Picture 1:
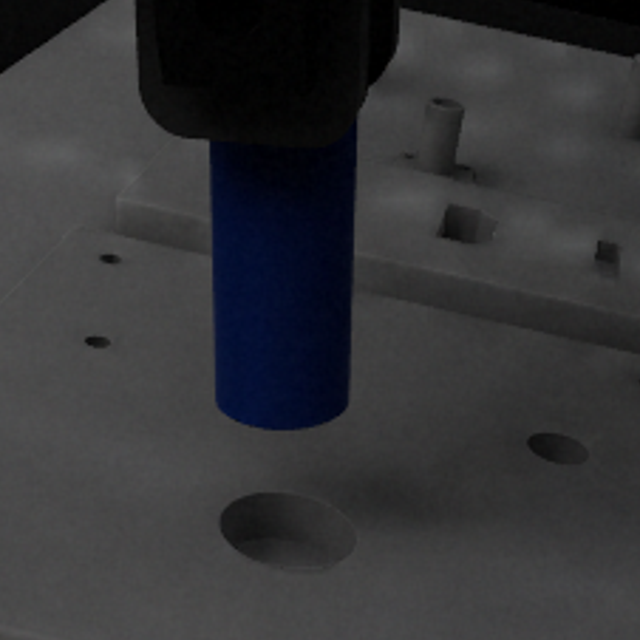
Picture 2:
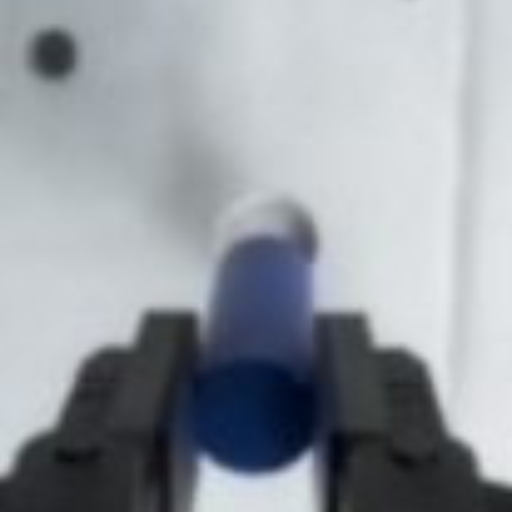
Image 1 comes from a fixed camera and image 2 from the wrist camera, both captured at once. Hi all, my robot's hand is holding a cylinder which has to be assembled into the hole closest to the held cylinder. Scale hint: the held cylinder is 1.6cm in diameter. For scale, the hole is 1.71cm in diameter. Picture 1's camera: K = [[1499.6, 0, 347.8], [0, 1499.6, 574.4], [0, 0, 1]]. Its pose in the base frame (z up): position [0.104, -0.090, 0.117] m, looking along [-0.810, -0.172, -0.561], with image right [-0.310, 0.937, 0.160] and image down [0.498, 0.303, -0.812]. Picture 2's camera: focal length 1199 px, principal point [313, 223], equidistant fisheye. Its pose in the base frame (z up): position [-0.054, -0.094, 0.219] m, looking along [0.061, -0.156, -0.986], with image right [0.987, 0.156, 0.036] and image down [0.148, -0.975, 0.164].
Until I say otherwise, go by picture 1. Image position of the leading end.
[282, 402]
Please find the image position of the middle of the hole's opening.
[288, 528]
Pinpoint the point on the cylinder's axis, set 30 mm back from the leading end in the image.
[283, 152]
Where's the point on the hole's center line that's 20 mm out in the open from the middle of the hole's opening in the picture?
[312, 388]
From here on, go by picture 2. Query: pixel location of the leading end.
[263, 281]
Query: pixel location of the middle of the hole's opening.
[266, 242]
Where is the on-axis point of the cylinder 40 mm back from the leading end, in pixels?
[255, 388]
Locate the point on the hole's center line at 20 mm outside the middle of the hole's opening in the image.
[266, 264]
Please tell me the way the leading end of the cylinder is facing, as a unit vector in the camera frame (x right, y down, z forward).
[-0.01, -0.30, 0.95]
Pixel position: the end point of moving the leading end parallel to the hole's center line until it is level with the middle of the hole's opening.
[264, 260]
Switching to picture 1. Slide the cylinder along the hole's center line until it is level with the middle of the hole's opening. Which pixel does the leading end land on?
[264, 521]
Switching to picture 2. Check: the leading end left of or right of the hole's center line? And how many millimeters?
Left, 0.4 mm
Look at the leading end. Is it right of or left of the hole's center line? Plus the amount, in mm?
Left, 0.4 mm
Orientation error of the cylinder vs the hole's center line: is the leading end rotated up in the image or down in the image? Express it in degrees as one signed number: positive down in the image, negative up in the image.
-8.0
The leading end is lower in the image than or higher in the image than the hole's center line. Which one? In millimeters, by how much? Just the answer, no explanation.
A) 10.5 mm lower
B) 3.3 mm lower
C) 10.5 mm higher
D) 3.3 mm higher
B
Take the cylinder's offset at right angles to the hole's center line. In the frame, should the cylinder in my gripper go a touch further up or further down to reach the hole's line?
up
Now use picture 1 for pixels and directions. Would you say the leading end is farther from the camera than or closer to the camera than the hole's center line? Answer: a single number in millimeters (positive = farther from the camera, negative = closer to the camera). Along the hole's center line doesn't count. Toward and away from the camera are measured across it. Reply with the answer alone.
0.8
